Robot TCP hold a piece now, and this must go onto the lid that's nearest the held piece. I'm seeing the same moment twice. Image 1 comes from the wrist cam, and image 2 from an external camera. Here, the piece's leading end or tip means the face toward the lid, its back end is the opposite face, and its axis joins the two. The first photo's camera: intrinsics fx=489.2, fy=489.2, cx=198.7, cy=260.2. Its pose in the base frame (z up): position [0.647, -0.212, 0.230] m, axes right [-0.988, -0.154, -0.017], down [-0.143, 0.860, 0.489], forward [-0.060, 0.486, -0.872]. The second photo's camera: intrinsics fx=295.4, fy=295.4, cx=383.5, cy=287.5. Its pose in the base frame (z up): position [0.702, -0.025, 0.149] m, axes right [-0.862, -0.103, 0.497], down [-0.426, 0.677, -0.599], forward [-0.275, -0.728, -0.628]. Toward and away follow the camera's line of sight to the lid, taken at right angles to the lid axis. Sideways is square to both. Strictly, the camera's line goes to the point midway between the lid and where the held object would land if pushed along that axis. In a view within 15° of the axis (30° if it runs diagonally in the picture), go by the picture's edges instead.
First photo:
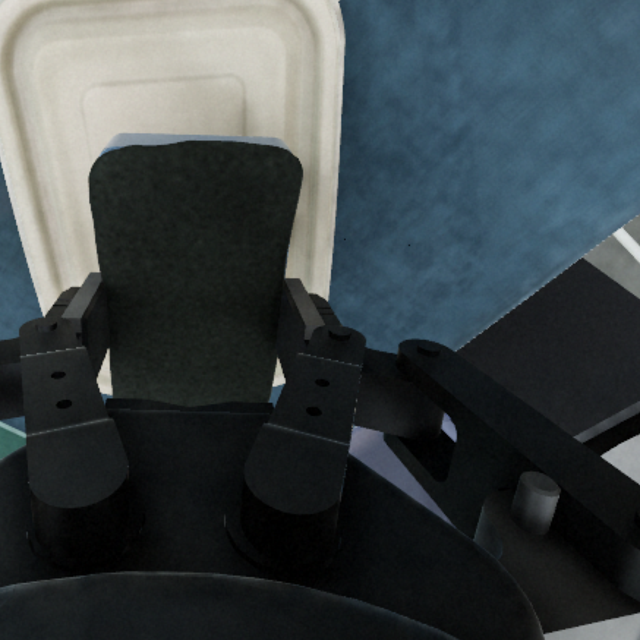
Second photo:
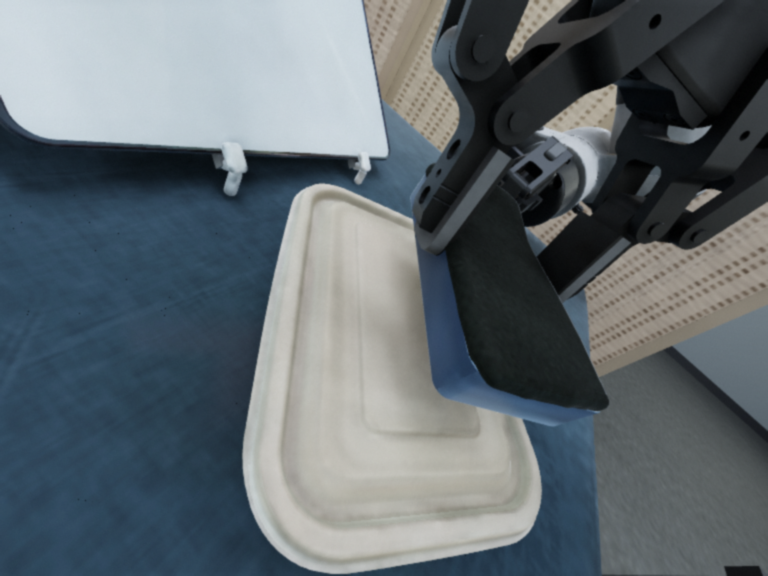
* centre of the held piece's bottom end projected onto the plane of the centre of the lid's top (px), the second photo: (425, 323)
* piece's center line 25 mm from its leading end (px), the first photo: (193, 334)
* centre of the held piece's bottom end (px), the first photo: (194, 288)
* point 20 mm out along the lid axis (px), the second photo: (434, 284)
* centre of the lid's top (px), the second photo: (410, 309)
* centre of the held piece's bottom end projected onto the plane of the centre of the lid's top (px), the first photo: (196, 247)
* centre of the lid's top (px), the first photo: (174, 233)
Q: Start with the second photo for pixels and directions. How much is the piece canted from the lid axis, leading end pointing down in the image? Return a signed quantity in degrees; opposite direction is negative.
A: -1
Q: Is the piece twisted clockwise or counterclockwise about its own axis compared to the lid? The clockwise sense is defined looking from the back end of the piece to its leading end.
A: clockwise
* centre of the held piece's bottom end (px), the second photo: (467, 286)
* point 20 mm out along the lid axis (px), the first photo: (170, 258)
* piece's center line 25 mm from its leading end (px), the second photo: (513, 246)
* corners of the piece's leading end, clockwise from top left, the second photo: (408, 192), (484, 235), (558, 430), (431, 396)
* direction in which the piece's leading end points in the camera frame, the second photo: [-0.51, 0.59, 0.63]
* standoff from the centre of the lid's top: 30.7 mm
